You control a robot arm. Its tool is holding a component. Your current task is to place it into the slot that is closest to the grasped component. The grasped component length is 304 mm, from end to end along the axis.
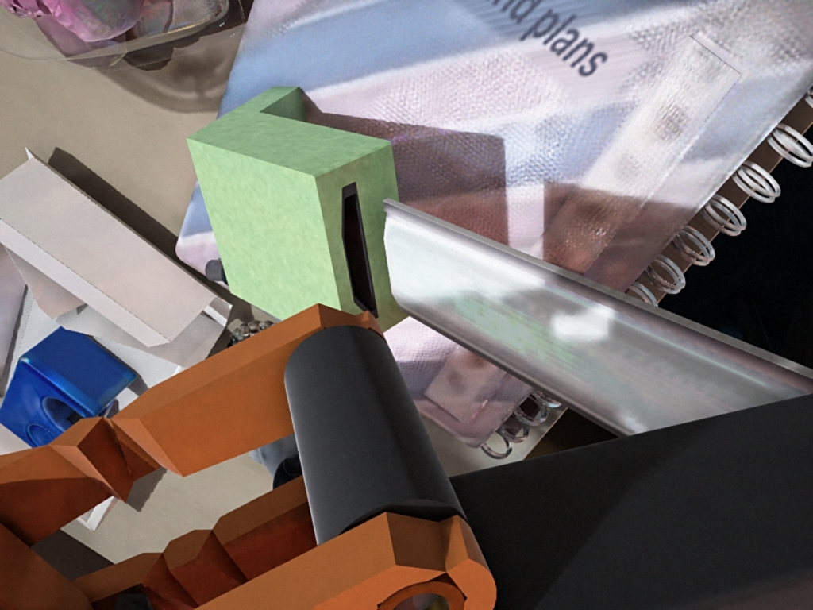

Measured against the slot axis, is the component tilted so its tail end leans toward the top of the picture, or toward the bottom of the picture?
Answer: down
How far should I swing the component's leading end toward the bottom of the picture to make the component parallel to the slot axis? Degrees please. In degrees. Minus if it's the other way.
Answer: +4
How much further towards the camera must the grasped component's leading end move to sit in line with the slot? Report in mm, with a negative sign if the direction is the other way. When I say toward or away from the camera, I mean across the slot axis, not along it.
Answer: -2.5
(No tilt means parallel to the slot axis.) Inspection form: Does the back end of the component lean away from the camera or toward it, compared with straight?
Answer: The back end leans 5° toward the camera.
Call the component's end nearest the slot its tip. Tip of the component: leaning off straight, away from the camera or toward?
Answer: Away
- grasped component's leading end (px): [392, 259]
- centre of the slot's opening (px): [357, 258]
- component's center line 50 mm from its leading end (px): [549, 337]
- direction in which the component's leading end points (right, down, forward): [-0.62, -0.35, 0.70]
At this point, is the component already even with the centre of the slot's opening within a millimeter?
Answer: no
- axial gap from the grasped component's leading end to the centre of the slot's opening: 13.7 mm
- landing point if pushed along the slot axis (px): [354, 245]
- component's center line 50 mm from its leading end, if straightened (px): [567, 324]
